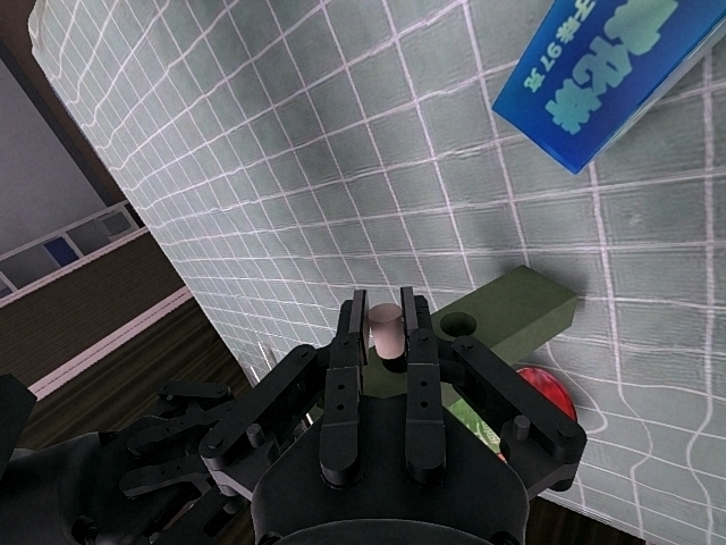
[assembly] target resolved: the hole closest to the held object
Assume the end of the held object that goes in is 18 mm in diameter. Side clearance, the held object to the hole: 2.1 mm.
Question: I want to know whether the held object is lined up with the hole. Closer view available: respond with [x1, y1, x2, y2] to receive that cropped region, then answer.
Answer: [340, 270, 460, 390]
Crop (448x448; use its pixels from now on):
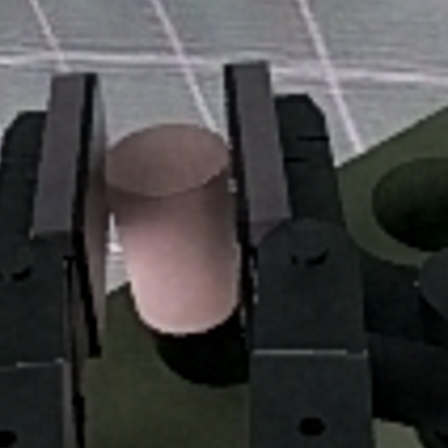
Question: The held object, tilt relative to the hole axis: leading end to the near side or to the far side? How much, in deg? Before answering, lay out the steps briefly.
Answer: If it were straight, the held object would be seen about 42° from end-on
It's seen about 52° from end-on
Its tail end leans 52 - 42 = 10° to the far side, so its leading end points to the near side
=> Near side, 10°
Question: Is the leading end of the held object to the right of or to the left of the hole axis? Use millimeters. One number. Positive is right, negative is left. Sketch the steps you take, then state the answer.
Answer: Leading end at (187, 301), hole at (223, 328)
Gap along the axis ≈ 4.1 mm
Pushed straight in, it lands at (190, 319)
Its miss has a component of 31.3 px left
Scale that way ≈ 6.39 px/mm
Offset = 31.3 / 6.39 = 4.9 mm
=> -4.9
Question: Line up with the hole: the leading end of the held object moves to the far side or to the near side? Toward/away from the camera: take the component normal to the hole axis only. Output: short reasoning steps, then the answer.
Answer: Leading end at (187, 301), hole at (223, 328)
Gap along the axis ≈ 4.1 mm
Pushed straight in, it lands at (190, 319)
Its miss has a component of 13.4 px to the far side
Scale that way ≈ 4.99 px/mm
Offset = 13.4 / 4.99 = 2.7 mm
=> Near side
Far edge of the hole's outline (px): (214, 275)
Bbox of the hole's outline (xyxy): [152, 274, 295, 387]
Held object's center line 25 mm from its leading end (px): (166, 166)
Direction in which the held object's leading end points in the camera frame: [0.16, 0.89, 0.44]
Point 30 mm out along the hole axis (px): (203, 187)
